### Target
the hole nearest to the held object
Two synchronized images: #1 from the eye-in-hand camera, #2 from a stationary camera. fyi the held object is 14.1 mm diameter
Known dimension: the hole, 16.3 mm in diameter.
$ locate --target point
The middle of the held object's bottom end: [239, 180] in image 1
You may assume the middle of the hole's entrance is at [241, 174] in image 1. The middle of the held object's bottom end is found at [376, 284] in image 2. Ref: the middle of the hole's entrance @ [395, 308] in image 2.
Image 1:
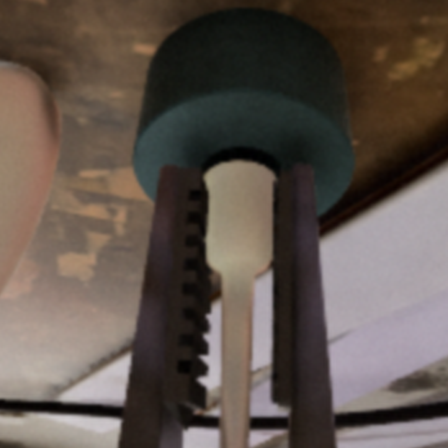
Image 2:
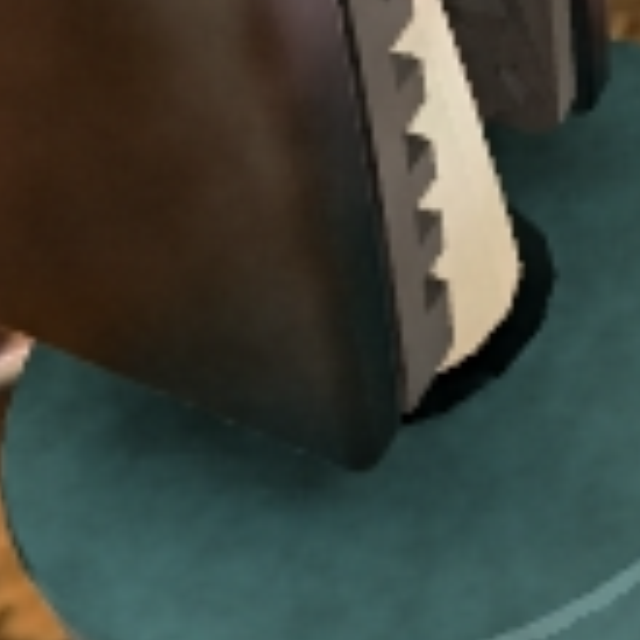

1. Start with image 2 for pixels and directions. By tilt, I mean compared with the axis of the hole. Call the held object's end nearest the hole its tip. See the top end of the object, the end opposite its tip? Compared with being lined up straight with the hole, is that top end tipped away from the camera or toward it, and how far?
Toward the camera, 5 degrees.

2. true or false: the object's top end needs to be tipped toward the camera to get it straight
false

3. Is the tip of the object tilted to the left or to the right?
The tip is tilted to the left.
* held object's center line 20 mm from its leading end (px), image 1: [237, 274]
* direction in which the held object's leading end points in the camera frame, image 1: [0.05, -0.88, 0.47]
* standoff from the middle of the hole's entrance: 1.9 mm
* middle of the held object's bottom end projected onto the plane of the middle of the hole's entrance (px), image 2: [388, 312]
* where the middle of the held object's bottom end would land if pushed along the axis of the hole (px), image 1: [240, 173]

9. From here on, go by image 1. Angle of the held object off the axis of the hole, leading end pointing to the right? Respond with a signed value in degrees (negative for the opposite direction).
-1
